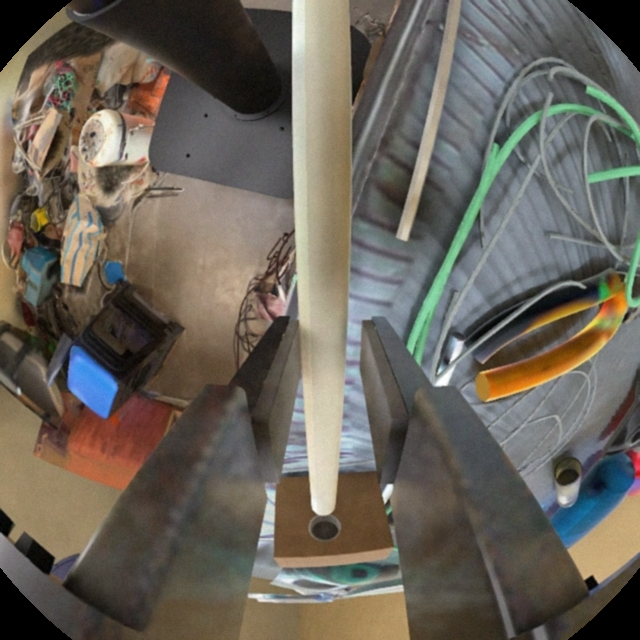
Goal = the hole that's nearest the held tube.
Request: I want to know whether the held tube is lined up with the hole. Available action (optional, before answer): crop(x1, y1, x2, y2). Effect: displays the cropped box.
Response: crop(280, 470, 380, 570)
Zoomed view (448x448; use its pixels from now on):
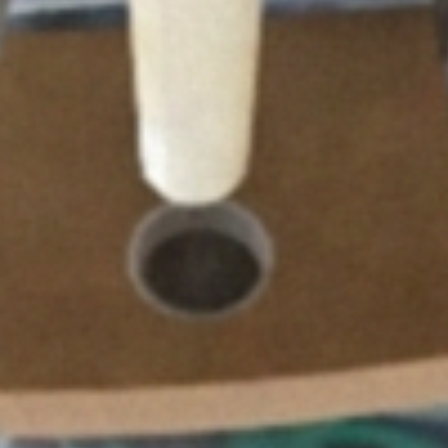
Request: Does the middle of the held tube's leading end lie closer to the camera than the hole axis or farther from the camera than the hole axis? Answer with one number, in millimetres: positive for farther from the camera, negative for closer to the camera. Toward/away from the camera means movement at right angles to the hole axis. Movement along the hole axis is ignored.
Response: 5.8
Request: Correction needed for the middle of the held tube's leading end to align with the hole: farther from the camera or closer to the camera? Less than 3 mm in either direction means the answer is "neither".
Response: Closer
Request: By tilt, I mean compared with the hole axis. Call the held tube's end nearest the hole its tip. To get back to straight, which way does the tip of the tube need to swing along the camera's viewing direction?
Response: Toward the camera
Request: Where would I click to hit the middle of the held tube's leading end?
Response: [194, 160]
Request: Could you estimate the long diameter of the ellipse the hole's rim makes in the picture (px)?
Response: 133 px
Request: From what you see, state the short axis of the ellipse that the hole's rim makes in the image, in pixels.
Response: 112 px
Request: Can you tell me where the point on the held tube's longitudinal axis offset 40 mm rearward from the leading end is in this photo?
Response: [194, 34]
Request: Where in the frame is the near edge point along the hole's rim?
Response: [202, 315]
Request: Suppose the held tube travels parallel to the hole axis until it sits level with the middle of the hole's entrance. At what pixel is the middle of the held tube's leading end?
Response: [197, 225]
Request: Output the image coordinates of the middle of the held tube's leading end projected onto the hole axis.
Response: [198, 195]
